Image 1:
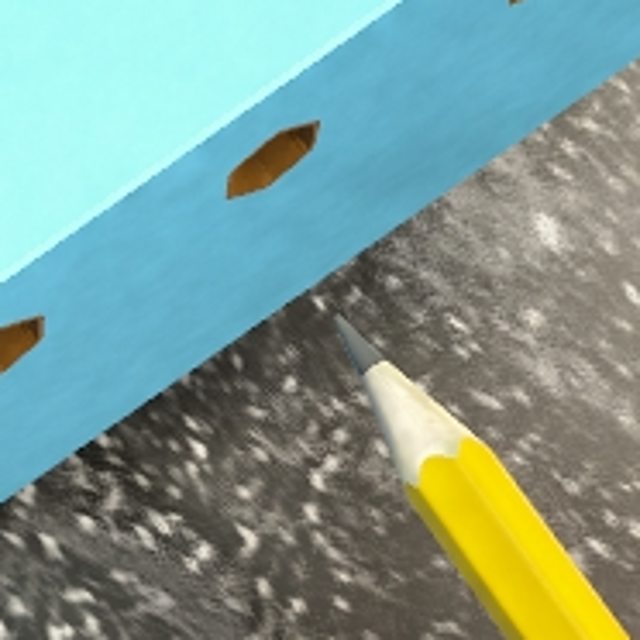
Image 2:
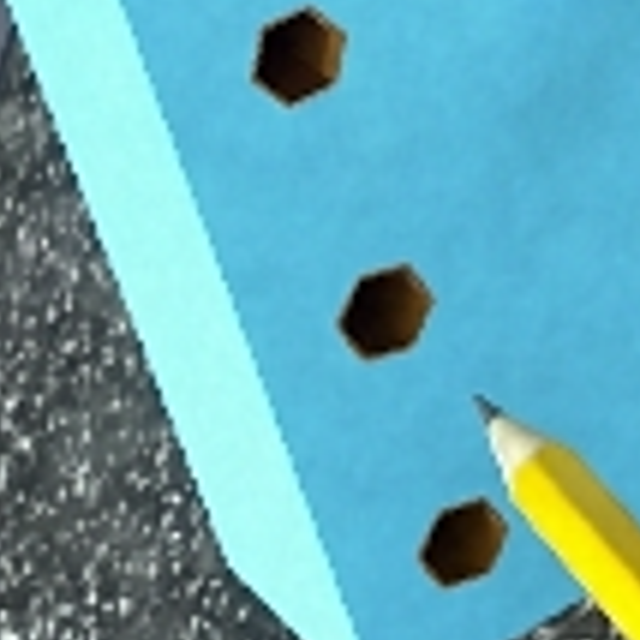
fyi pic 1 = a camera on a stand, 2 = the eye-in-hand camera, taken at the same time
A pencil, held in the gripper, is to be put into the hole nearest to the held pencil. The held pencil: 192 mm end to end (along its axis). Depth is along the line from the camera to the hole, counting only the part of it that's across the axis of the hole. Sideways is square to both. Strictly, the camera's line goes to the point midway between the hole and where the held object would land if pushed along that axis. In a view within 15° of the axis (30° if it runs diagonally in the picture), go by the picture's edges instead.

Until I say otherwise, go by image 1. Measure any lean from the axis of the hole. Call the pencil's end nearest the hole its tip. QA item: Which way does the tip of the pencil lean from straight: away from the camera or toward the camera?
The tip leans 6° away from the camera.
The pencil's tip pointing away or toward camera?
away
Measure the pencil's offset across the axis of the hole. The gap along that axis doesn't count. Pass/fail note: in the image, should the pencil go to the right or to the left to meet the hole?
To the right
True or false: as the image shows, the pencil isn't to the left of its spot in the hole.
False
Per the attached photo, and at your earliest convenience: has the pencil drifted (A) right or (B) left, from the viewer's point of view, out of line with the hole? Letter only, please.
B
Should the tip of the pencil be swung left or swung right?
It should be swung left.
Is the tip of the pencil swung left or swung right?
It's swung right.
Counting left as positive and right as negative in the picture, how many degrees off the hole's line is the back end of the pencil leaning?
2°
